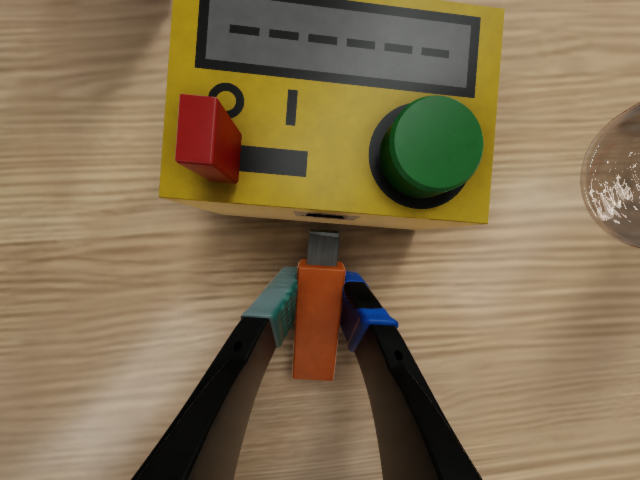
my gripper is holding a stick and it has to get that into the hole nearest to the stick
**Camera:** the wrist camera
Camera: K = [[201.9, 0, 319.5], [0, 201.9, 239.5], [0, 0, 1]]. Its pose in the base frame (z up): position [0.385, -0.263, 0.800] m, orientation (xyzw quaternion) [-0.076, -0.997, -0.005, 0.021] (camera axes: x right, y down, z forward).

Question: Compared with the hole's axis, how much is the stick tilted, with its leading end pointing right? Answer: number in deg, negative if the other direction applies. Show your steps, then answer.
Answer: Leading end at (324, 230)
50 mm back along its center line: (315, 335)
If it were straight, that would be at (315, 353)
The difference has a component of 0.6 px left
At about 2.29 px/mm, that's 0.6 / 2.29 = 0.3 mm
Its rear end leans asin(0.3 / 50) = 0° that way
=> 0

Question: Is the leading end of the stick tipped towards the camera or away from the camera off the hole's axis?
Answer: towards

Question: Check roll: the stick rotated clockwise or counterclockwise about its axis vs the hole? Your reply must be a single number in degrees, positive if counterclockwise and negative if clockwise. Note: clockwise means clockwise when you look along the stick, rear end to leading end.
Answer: 1

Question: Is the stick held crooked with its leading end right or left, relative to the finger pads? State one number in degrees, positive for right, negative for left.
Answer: 0

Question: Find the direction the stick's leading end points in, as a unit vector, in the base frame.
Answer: [-0.21, -0.95, 0.25]

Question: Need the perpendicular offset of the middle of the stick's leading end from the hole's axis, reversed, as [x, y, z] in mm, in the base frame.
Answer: [0.1, 0.0, 4.5]

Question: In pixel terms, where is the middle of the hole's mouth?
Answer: (325, 216)

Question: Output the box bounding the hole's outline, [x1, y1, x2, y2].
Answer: [306, 213, 346, 218]

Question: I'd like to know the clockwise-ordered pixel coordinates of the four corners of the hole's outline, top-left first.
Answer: (306, 213), (346, 216), (343, 218), (306, 215)

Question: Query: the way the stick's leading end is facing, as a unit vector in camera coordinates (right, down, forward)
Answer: [0.07, -0.96, -0.25]

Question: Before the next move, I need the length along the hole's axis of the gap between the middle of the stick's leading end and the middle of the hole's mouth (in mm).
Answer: 5.4 mm

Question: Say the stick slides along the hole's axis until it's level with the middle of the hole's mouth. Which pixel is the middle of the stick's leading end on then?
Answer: (325, 217)

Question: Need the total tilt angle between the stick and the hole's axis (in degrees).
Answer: 14 deg
